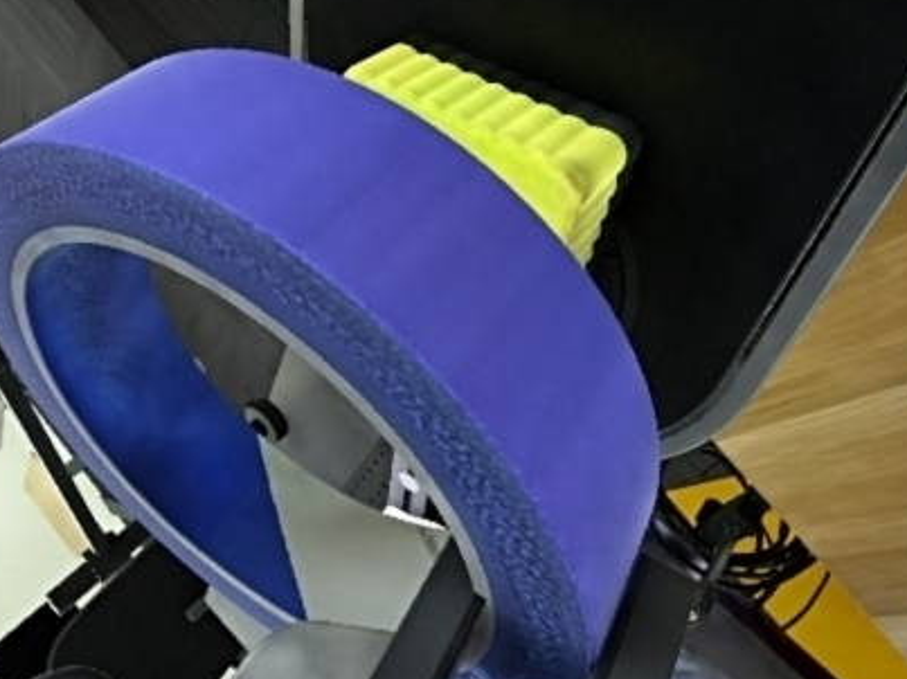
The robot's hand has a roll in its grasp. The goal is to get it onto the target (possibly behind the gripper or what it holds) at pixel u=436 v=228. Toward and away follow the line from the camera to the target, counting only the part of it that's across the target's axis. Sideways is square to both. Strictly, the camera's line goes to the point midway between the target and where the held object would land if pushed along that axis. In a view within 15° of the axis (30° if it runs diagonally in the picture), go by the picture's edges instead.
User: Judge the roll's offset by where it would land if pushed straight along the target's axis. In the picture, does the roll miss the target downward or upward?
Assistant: It misses downward in the picture.
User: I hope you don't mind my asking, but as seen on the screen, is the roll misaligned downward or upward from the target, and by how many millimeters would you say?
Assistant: Downward, 5.5 mm
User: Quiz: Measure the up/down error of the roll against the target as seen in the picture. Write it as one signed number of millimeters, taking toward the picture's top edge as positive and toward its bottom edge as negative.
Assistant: -5.5 mm
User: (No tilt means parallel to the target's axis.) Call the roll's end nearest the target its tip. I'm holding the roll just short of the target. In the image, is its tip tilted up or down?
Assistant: Up
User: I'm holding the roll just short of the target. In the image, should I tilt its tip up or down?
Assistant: Down
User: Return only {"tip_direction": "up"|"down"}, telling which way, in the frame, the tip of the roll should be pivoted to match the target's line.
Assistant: {"tip_direction": "down"}
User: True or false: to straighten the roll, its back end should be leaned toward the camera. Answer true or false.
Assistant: false
